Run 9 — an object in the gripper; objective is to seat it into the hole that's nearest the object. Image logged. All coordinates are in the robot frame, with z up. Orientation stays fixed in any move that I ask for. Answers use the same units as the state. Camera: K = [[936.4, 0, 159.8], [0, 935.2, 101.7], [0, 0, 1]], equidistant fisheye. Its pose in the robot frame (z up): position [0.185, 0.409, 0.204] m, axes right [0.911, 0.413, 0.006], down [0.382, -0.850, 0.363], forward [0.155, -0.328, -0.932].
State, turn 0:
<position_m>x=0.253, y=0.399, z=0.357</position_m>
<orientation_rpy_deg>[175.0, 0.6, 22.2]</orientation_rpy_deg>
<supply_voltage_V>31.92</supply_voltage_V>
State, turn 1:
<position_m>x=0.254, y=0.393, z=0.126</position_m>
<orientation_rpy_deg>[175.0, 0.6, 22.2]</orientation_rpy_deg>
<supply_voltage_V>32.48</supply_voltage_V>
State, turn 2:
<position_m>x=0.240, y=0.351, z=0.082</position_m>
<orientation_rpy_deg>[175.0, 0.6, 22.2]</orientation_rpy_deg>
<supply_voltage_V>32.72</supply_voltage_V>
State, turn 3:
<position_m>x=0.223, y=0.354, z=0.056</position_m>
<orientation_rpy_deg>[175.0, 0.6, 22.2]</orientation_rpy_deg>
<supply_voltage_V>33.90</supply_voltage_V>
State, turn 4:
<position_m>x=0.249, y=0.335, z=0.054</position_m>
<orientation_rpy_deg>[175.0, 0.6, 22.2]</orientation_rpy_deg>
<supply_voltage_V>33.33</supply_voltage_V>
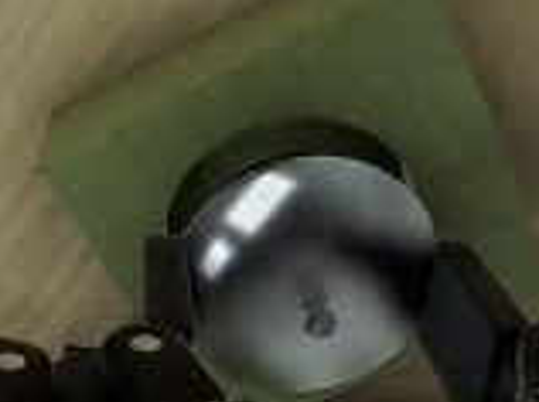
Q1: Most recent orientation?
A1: [175.0, 0.6, 22.2]
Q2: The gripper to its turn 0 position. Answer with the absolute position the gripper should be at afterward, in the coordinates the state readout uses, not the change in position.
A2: x=0.253, y=0.399, z=0.357
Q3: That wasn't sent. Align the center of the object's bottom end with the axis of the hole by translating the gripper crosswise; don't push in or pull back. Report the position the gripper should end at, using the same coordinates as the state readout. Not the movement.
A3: x=0.252, y=0.331, z=0.054
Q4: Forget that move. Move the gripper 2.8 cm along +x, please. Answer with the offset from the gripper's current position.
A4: x=0.028, y=0.000, z=0.000
